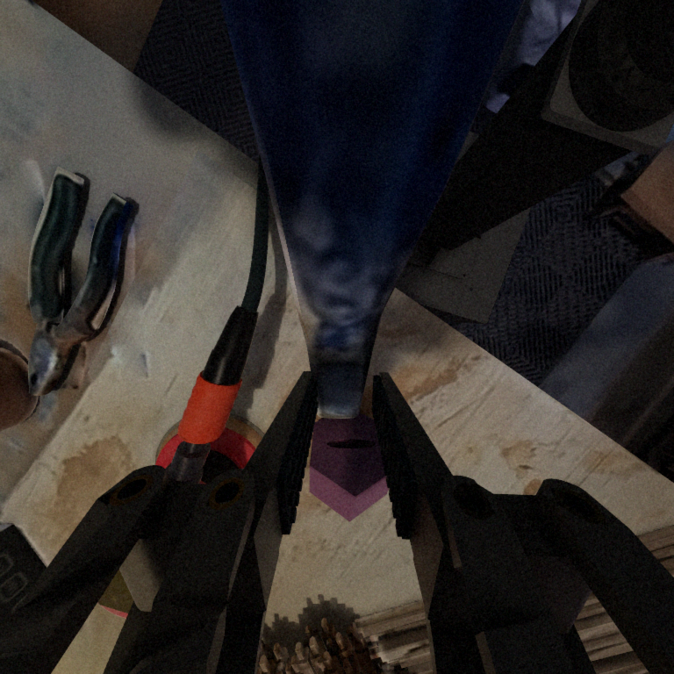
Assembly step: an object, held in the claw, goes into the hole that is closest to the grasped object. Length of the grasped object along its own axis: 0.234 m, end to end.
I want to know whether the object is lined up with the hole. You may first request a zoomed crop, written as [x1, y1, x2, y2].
[190, 240, 430, 480]
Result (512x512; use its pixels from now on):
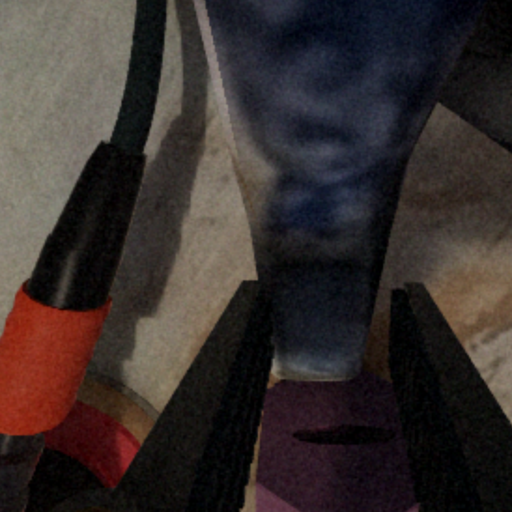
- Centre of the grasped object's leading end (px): (315, 379)
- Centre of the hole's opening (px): (345, 434)
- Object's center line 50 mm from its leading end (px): (323, 306)
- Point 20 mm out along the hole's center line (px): (352, 392)
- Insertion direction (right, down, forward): [-0.07, 0.86, 0.51]
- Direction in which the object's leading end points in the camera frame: [-0.04, 0.64, 0.77]
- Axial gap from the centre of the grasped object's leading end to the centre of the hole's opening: 9.0 mm
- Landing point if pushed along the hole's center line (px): (313, 397)
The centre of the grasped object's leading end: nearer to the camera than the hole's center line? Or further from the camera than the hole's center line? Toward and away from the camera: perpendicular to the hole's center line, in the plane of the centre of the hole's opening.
Further
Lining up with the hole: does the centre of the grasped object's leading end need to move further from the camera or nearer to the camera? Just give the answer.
Nearer
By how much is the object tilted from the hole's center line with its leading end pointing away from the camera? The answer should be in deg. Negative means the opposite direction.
+20
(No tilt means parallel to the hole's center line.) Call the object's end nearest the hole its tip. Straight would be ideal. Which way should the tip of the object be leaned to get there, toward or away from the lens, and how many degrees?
Toward the lens, 20°
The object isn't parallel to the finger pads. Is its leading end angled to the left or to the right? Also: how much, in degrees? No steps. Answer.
Left, 3°
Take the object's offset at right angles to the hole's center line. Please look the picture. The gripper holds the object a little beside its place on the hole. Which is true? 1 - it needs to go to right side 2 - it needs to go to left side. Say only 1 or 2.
1
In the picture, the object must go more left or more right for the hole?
More right
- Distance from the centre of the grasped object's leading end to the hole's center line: 15.8 mm
